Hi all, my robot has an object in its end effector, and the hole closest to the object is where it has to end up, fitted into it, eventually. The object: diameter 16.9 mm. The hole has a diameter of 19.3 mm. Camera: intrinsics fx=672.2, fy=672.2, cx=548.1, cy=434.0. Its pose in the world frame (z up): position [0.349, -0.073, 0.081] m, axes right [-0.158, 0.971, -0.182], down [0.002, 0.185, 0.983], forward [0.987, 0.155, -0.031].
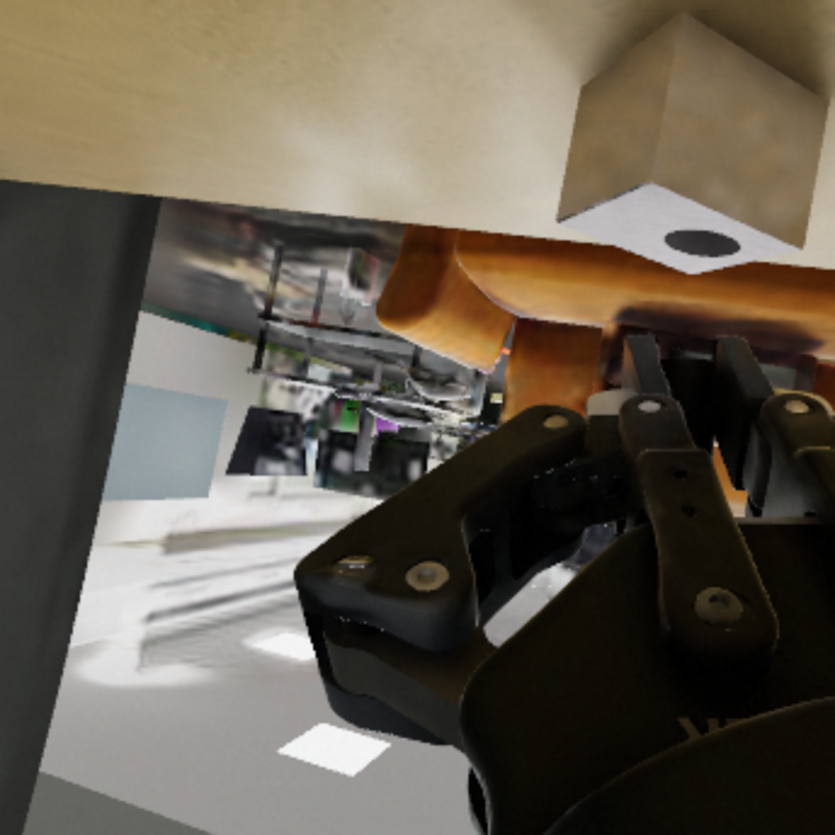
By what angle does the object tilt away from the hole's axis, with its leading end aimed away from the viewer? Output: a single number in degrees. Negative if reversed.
2.5
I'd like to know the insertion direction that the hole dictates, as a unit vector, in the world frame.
[0.00, 0.00, -1.00]
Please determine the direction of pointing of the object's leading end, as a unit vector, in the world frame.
[0.10, -0.15, -0.98]
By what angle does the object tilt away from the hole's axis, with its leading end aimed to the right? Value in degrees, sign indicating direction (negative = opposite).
-9.8
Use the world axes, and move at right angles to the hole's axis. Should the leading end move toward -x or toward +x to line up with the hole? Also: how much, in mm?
+x, 0.2 mm
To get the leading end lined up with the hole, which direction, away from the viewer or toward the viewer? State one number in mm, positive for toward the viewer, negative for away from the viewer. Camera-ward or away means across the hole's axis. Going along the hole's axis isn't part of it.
0.0
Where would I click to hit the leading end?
(681, 364)
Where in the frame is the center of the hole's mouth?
(701, 243)
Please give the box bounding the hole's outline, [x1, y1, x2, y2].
[664, 229, 740, 257]
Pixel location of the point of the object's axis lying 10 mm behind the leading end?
(681, 403)
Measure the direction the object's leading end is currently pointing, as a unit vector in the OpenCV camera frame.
[0.02, -0.99, 0.10]
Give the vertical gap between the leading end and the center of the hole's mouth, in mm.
31.2 mm
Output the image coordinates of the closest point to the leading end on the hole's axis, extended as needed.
(680, 364)
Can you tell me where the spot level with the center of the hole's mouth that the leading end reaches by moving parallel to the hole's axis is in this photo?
(703, 244)
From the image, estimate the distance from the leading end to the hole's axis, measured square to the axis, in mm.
0.4 mm
